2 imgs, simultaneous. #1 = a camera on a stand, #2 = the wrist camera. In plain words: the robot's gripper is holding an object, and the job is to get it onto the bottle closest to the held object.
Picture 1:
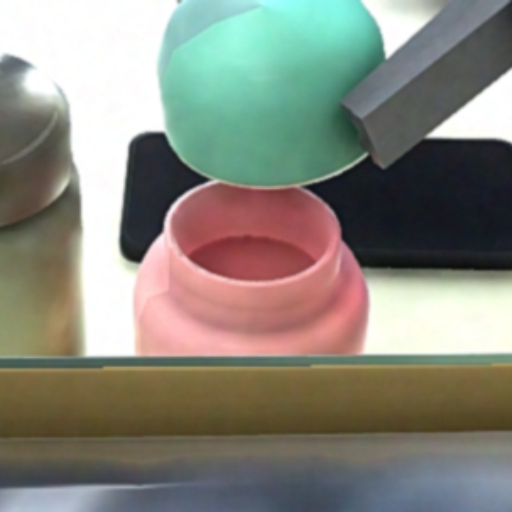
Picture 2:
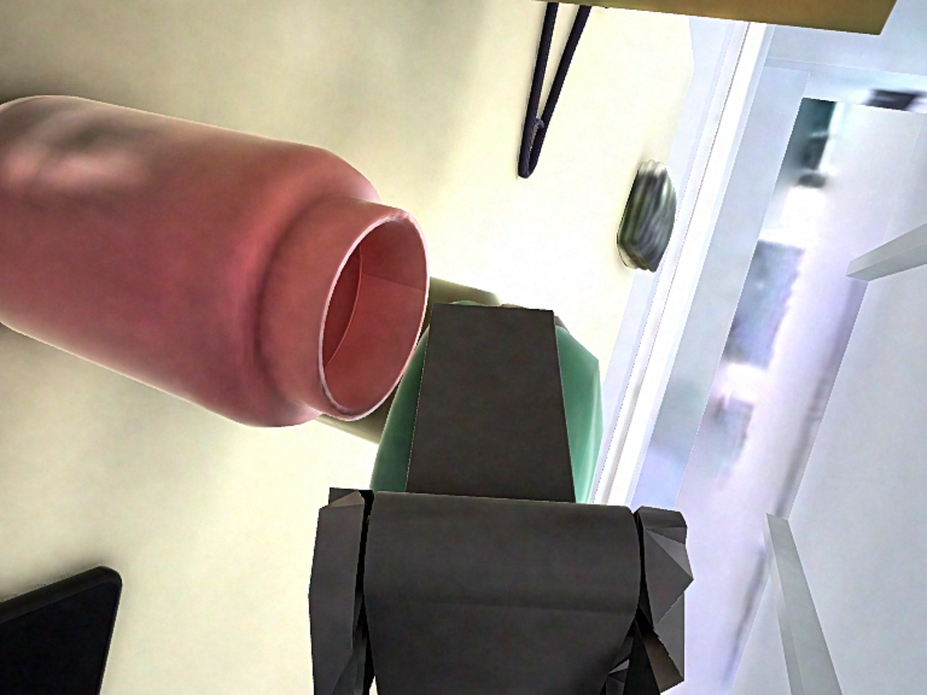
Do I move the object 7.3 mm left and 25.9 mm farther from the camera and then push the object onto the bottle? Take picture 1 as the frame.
Not yet. That move goes the wrong way. Swing the object's rear end 8° right, pivoting on its leading end. Move the object 7.3 mm left and 25.9 mm closer to the camera. Then slide it straight on.
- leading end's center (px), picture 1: (278,117)
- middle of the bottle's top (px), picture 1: (252,230)
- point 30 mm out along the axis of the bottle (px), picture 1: (253,150)
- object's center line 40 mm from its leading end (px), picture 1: (263,8)
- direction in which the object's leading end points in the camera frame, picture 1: [0.10, 0.71, 0.69]
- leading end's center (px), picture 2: (424,446)
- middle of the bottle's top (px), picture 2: (379,317)
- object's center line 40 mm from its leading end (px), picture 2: (587,494)
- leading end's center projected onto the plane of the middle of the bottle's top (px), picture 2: (340,414)
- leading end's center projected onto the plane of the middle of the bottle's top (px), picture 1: (276,181)
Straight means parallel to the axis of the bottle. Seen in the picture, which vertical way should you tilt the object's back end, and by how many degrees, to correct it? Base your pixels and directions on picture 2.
Down, 3°
